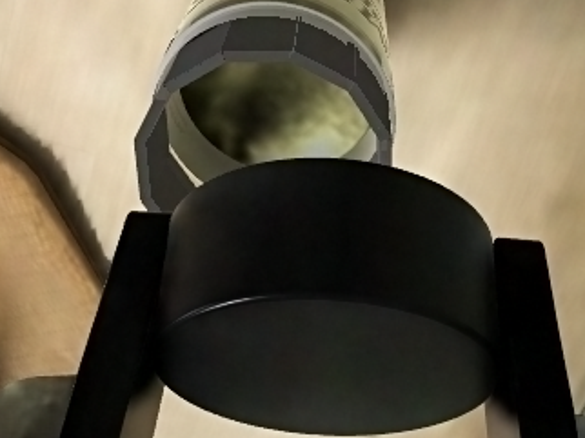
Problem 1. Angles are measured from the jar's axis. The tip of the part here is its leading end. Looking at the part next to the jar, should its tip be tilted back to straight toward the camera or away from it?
Its tip should be tilted back away from the camera.
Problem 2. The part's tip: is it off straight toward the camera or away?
Toward, by 27°.
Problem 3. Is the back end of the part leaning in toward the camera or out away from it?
away
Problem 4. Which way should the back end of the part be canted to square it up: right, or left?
It should be canted left.
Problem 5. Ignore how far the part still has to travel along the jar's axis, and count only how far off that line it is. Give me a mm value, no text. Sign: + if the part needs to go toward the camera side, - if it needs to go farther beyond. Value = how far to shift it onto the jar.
3.8
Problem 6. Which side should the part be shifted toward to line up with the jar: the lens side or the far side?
the lens side
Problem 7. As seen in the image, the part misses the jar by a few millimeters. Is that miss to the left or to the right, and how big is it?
To the right, 12.1 mm
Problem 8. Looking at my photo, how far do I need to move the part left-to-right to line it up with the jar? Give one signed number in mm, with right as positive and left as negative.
-12.1 mm
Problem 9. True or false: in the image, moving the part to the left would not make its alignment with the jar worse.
True
